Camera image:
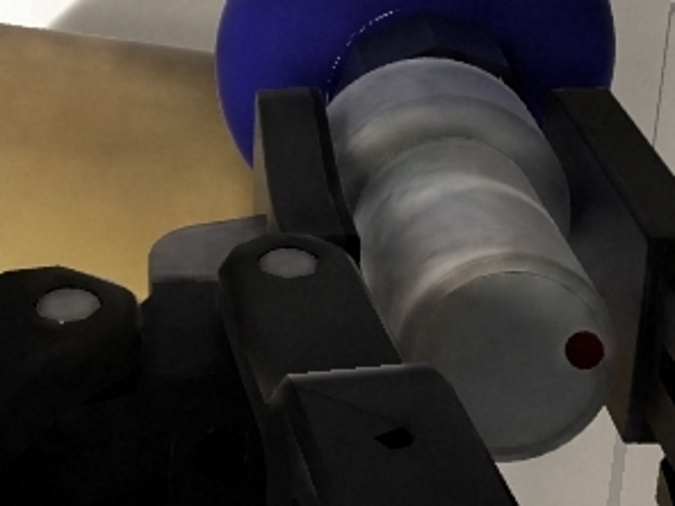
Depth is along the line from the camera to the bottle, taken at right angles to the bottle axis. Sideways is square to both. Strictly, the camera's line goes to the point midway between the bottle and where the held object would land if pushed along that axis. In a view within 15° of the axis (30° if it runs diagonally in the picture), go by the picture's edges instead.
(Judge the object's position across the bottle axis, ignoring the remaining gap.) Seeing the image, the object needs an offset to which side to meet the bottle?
The right

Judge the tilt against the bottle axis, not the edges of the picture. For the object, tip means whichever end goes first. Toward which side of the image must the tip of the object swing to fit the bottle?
Right

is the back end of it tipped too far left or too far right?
right

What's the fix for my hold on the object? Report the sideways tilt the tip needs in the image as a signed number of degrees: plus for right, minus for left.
4°

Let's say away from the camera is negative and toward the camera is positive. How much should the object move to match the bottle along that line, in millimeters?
+2.7 mm

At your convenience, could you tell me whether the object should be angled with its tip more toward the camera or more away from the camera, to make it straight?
Toward

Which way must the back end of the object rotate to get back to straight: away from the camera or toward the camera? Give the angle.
Away from the camera, 6°
